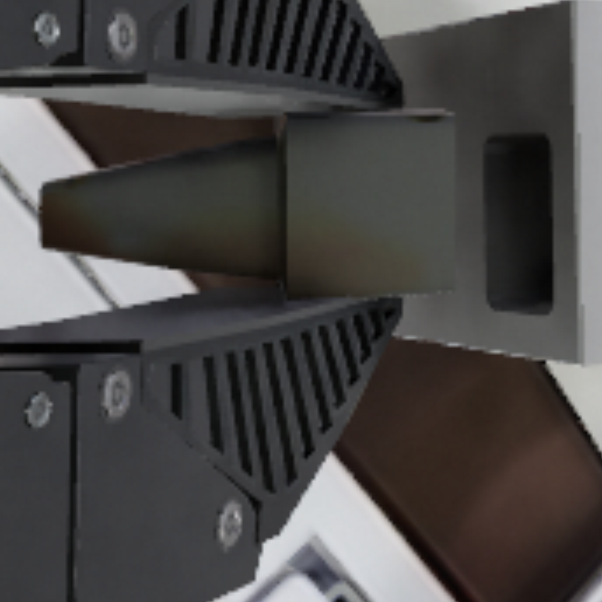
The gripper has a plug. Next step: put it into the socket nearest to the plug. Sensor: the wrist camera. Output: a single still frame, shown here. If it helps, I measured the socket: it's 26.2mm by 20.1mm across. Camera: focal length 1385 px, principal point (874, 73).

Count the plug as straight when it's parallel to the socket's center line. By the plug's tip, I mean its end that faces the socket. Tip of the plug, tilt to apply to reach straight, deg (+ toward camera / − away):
-19°
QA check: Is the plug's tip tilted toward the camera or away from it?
The tip is tilted 19° toward the camera.
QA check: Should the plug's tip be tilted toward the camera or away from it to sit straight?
The tip should be tilted 19° away from the camera.
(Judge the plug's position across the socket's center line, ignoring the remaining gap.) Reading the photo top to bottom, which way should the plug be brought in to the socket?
Toward the bottom
